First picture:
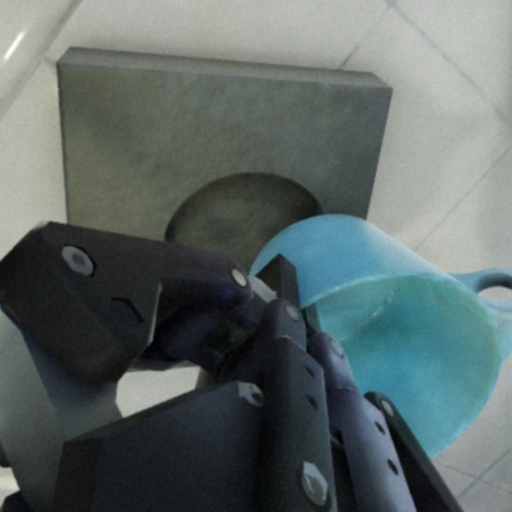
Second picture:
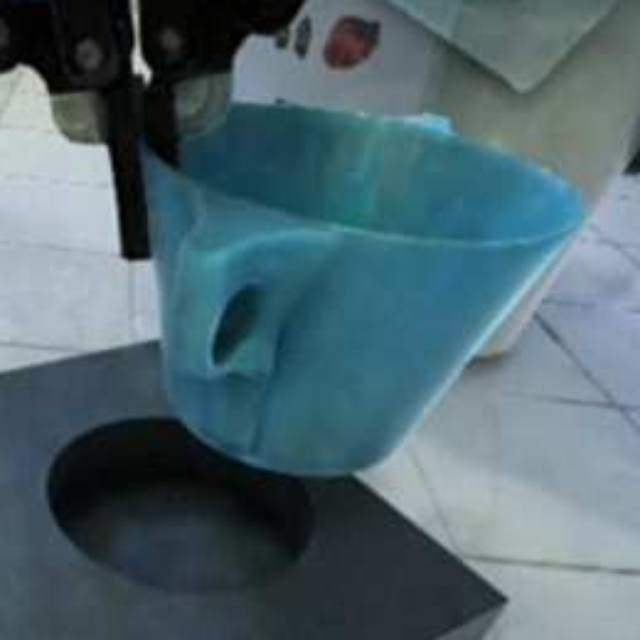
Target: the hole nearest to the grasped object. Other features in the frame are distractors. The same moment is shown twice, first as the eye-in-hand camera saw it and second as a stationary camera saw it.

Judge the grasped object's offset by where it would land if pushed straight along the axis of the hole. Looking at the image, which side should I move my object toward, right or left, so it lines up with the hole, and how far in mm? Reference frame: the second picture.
Left, 21.7 mm

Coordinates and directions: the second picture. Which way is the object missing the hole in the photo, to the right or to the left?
It's missing it to the right.

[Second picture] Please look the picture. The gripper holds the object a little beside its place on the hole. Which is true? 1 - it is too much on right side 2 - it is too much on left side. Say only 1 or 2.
1

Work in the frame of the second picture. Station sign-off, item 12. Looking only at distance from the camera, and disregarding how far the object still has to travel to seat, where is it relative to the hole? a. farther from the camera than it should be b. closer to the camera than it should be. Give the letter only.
a

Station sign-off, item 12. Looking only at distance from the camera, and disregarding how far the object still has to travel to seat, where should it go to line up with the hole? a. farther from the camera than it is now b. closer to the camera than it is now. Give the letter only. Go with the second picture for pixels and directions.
b
